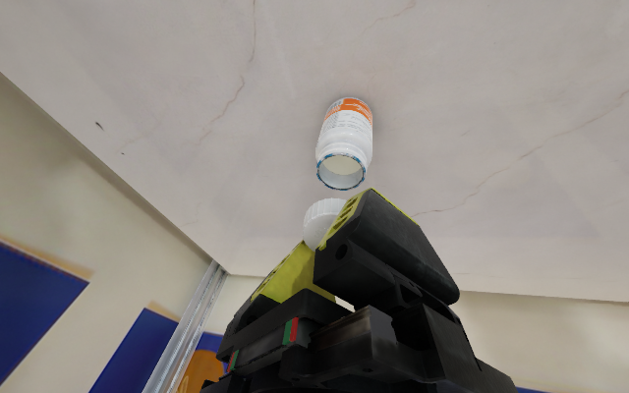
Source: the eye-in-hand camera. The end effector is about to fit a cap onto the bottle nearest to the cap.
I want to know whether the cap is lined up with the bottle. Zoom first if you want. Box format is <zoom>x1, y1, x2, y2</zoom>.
<zoom>260, 140, 390, 270</zoom>
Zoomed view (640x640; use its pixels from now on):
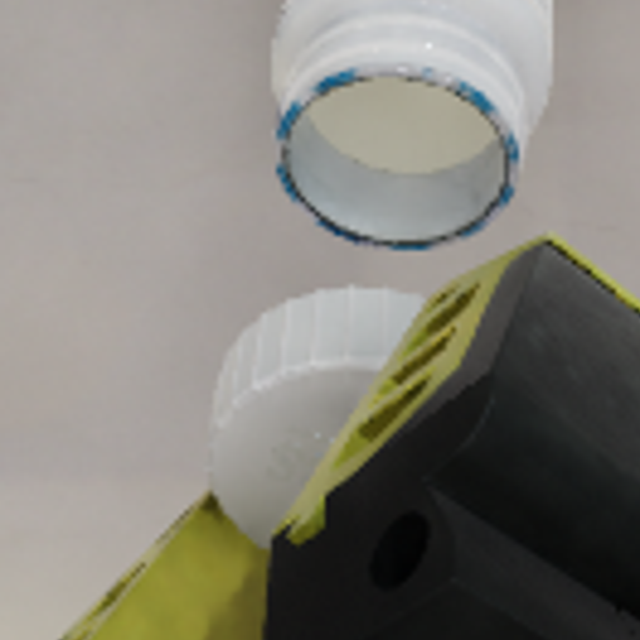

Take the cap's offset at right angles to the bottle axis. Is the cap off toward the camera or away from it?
away

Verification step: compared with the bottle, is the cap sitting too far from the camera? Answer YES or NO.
YES

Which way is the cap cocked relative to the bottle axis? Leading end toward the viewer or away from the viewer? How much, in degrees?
away, 11 degrees

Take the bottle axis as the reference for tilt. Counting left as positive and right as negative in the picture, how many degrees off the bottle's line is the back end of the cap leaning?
-4°
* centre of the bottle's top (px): (393, 167)
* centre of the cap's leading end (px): (363, 402)
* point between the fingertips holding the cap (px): (360, 392)
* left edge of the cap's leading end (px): (217, 385)
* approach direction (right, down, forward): [0.18, -0.73, 0.66]
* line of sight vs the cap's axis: 43 degrees
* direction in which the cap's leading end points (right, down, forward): [0.10, -0.59, 0.80]
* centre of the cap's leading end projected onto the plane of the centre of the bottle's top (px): (384, 267)
